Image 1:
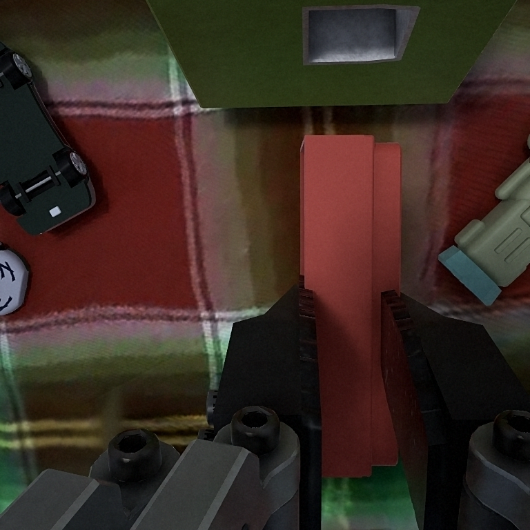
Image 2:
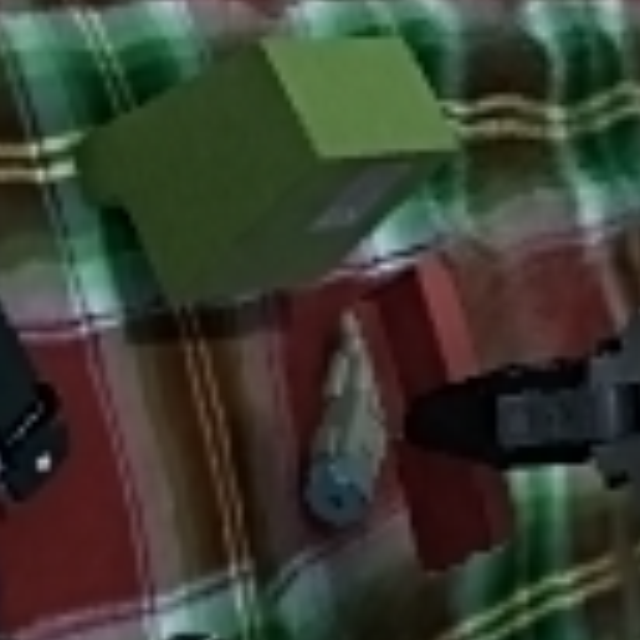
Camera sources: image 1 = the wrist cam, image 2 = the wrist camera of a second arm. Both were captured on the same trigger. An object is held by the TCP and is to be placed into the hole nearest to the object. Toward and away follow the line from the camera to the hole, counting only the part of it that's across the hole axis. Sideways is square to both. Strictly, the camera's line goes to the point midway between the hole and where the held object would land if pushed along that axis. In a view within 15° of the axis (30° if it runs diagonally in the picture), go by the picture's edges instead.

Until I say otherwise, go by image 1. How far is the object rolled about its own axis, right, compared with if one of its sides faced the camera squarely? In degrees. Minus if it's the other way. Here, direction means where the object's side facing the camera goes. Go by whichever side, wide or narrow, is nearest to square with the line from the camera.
7
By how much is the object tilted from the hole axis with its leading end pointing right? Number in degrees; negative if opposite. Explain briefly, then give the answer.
Leading end at (347, 142)
50 mm back along its center line: (345, 378)
If it were straight, that would be at (349, 386)
The difference has a component of 3.9 px left
At about 4.86 px/mm, that's 3.9 / 4.86 = 0.8 mm
Its rear end leans asin(0.8 / 50) = 1° that way, so its leading end points right
=> 1
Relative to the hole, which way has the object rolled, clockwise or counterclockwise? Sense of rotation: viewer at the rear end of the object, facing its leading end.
clockwise
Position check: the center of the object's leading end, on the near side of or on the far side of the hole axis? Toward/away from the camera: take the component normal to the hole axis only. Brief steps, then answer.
Image 1: leading end at (347, 142), hole at (356, 37)
Image 2: leading end at (399, 278), hole at (360, 197)
Let g be the gap along the axis, d the offset away from image 1's camera, and s the offset to the right in image 1
s ≈ -2.0 mm
In image 1 it looks 20.3 mm out along the axis: 0.91 g + 0.42 d = 20.3
In image 2 it looks -0.2 mm across the axis (down is positive): 0.82 d - 0.57 s = -0.2
Solving: g = 23.1 mm, d = -1.6 mm
=> near side
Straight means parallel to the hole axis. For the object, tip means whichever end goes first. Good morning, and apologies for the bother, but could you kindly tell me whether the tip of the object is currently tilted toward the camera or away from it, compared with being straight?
Toward
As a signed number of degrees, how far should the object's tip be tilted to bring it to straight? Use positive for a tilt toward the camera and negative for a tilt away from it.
-9°
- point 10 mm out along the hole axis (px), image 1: (356, 83)
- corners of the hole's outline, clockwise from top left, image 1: (308, 10), (414, 7), (395, 60), (308, 62)
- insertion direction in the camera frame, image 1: [0.00, -1.00, 0.08]
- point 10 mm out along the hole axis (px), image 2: (378, 233)
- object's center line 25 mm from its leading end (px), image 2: (430, 381)
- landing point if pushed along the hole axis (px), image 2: (360, 194)
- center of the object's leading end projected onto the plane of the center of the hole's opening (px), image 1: (346, 34)
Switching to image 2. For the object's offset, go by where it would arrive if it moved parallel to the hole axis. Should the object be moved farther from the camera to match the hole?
Yes
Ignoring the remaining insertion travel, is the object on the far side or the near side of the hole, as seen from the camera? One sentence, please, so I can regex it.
It is on the near side.
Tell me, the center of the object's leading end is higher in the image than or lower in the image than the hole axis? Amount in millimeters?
0.2 mm higher
